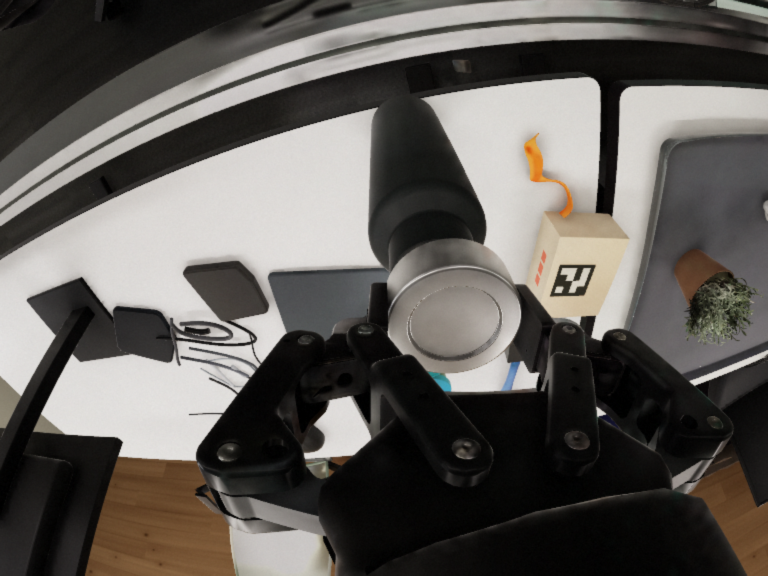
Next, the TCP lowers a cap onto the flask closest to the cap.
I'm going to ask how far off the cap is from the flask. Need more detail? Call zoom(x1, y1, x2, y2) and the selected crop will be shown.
zoom(290, 160, 510, 380)
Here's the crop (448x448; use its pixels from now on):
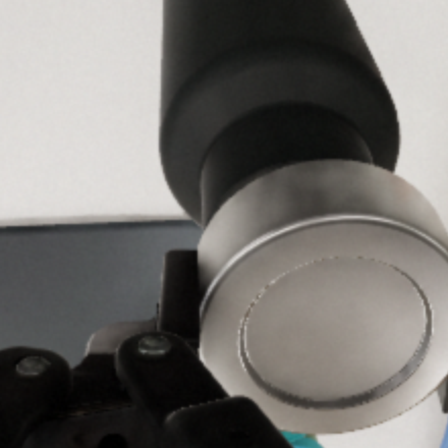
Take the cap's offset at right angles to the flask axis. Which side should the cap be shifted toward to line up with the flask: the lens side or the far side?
the far side
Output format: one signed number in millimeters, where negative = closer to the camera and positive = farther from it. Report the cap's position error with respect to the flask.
-12
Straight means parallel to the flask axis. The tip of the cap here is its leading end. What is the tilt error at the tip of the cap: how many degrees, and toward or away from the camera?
7° away from the camera
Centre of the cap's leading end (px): (322, 274)
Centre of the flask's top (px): (299, 241)
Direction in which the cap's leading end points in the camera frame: [0.00, -0.56, 0.83]
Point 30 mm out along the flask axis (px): (314, 326)
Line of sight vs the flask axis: 40°
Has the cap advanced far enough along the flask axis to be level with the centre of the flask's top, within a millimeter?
No
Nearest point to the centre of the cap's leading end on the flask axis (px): (313, 317)
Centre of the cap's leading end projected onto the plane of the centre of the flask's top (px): (306, 199)
